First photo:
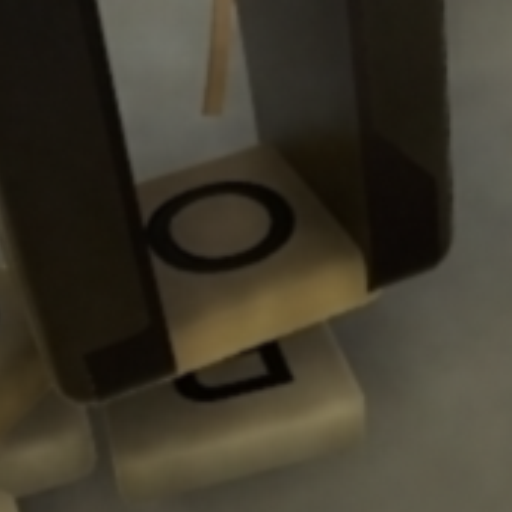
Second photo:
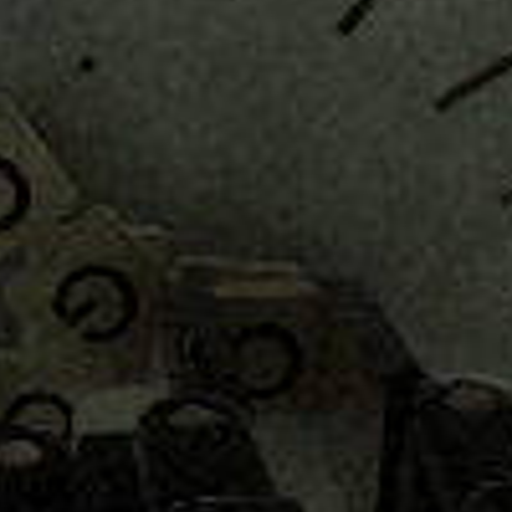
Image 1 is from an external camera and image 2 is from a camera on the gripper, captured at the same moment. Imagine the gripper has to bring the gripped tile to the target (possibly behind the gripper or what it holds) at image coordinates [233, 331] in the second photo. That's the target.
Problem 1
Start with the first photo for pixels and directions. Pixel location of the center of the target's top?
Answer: [219, 353]
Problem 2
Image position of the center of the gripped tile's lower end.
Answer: [226, 272]
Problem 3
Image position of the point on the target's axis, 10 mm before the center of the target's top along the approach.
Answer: [208, 248]
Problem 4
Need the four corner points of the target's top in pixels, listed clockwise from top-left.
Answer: [83, 311], [303, 267], [371, 400], [112, 465]
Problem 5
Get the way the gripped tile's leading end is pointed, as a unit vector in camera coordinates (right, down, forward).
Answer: [0.03, 0.82, 0.58]
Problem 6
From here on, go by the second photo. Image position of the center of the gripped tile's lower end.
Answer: [255, 344]
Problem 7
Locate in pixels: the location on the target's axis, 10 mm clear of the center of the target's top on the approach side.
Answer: [251, 359]
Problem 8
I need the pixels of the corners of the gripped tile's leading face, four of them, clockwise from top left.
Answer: [189, 284], [326, 279], [317, 401], [186, 407]
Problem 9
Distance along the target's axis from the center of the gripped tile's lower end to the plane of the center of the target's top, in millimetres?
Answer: 6.9 mm
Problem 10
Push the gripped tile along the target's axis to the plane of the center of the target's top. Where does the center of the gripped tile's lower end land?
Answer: [243, 325]
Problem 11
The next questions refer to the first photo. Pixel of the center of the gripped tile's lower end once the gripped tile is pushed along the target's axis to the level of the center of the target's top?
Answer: [233, 343]
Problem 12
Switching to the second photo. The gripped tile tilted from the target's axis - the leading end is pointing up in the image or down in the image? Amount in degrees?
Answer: up, 2°
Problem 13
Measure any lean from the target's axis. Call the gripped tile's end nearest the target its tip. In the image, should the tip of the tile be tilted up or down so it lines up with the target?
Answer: down
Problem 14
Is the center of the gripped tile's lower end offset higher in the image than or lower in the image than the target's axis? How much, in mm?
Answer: higher, 0.7 mm
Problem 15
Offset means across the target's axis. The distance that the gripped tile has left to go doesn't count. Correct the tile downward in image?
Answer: Yes
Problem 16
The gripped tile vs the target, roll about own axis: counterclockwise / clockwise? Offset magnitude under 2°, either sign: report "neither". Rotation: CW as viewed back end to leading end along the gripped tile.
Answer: counterclockwise
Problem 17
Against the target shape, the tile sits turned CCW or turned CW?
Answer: CCW
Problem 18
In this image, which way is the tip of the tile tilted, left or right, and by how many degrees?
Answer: Right, 4 degrees
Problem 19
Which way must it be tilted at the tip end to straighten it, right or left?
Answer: left
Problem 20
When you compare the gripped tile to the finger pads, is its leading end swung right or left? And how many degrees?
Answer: Unclear from this view: probably between 17° left and 19° right. I'd look again from closer, or from another side.
